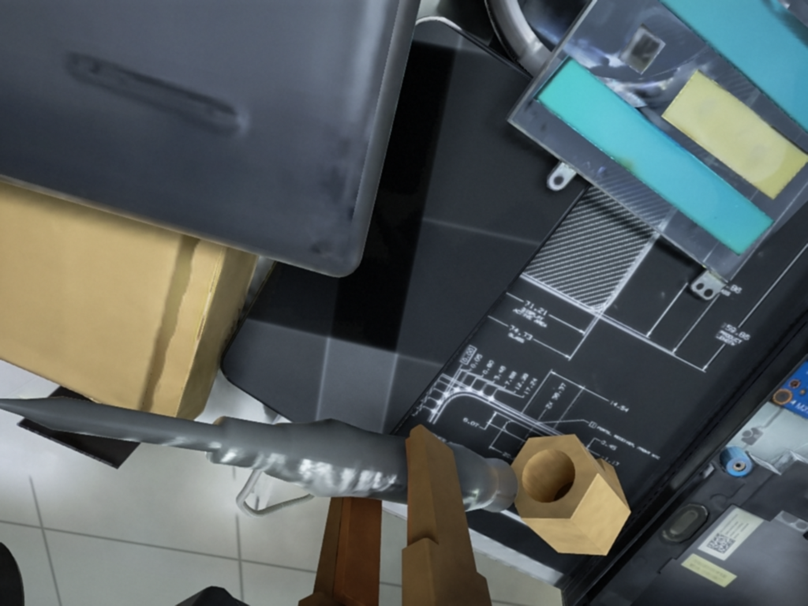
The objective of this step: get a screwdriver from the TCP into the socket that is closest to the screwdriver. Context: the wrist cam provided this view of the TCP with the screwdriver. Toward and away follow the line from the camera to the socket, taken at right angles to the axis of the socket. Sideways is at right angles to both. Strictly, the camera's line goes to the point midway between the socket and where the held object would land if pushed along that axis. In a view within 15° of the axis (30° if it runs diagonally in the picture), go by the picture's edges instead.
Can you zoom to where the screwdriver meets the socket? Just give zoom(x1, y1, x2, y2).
zoom(390, 350, 620, 580)
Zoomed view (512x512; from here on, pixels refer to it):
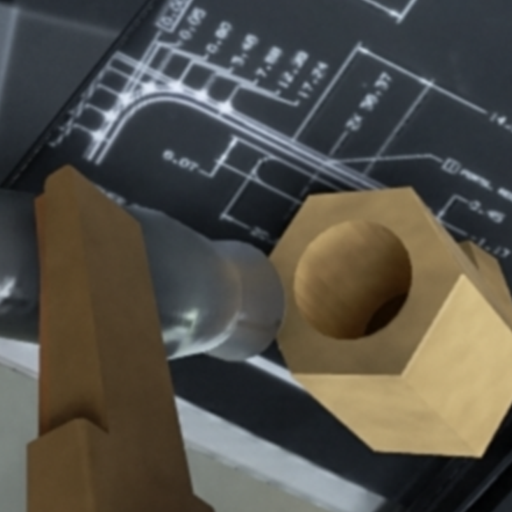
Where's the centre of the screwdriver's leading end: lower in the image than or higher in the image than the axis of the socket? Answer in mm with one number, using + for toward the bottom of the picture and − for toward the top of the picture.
15.1
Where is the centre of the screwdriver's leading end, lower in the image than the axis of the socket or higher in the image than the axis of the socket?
Lower
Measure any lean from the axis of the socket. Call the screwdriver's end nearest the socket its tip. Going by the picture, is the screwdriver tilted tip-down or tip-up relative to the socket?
tip-up
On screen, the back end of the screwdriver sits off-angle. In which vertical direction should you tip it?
Up
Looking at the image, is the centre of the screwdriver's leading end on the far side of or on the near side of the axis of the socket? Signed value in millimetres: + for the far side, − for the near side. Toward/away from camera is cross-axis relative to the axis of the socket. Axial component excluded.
8.3
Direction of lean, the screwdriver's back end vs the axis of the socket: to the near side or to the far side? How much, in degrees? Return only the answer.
Near side, 15°
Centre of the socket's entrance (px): (351, 278)
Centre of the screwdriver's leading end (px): (244, 301)
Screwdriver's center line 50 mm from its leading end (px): (71, 274)
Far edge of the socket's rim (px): (311, 242)
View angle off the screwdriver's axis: 28°
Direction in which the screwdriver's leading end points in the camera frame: [0.60, 0.33, 0.73]
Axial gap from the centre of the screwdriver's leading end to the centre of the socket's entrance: 5.1 mm
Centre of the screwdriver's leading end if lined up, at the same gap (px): (338, 264)
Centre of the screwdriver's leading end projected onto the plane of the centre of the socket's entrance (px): (258, 314)
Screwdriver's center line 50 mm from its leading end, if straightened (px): (79, 149)
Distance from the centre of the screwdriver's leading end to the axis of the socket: 17.3 mm
